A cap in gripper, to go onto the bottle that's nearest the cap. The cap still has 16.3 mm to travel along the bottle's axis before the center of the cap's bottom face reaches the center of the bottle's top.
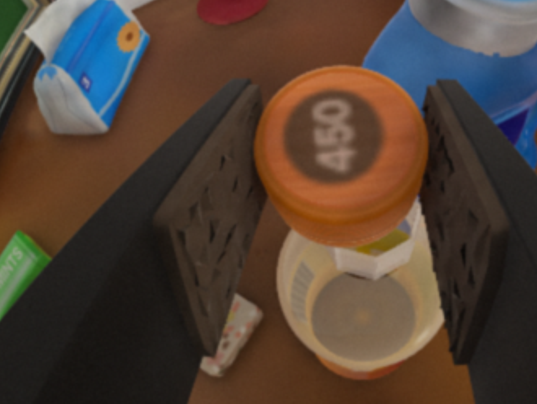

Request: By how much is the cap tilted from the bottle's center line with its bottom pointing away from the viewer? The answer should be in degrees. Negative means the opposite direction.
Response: 9
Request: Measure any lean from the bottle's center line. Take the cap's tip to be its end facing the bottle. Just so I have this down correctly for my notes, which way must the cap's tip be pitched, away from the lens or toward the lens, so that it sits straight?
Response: Toward
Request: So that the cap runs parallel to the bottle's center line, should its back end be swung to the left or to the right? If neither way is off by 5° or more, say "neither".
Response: neither
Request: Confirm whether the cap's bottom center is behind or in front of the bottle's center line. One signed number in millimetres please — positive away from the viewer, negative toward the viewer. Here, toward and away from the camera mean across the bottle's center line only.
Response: 1.2
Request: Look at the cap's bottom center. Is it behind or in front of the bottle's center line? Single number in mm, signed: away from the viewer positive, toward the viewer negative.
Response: 1.2
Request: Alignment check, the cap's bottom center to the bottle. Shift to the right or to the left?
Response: right
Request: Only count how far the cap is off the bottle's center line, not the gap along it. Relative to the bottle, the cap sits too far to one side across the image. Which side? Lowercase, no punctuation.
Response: left
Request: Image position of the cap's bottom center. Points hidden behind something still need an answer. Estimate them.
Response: (344, 174)
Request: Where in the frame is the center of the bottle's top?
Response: (370, 211)
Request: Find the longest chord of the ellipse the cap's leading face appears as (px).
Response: 149 px
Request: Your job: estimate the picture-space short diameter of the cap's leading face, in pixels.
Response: 139 px
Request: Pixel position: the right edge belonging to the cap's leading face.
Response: (419, 173)
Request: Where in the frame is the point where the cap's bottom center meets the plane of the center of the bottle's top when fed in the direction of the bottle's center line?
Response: (346, 206)
